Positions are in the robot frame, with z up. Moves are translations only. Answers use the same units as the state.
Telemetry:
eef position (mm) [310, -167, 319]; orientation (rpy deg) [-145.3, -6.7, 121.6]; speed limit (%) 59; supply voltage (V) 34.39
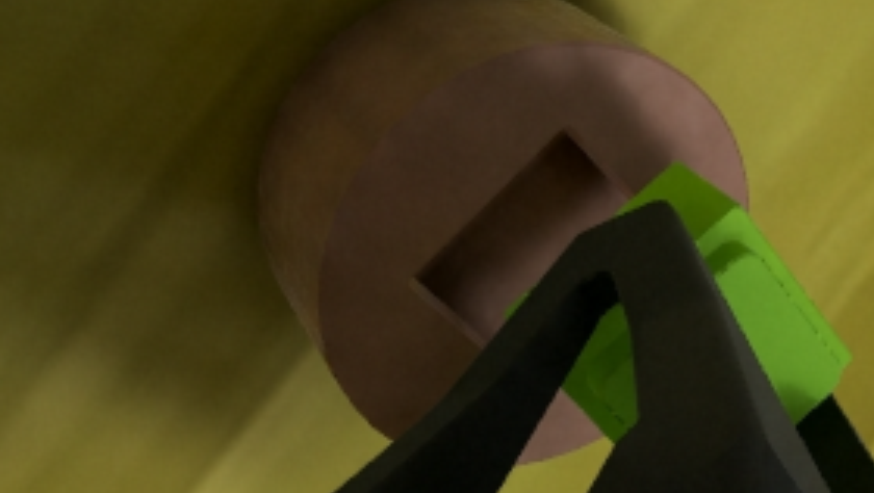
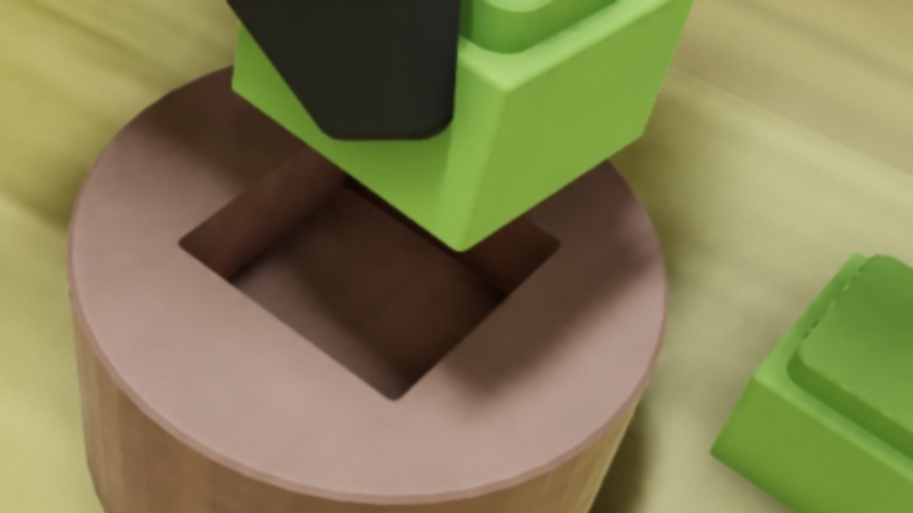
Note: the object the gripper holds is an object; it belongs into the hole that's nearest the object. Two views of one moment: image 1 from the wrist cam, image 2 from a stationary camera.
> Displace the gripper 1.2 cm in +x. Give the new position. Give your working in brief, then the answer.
Now at [310, -167, 319]
Move by [12, 0, 0]
x: 310 + 12 = 322
y: -167 + 0 = -167
z: 319 + 0 = 319
So: [322, -167, 319]
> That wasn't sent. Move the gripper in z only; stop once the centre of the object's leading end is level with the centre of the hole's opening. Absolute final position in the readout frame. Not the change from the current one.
[310, -167, 294]
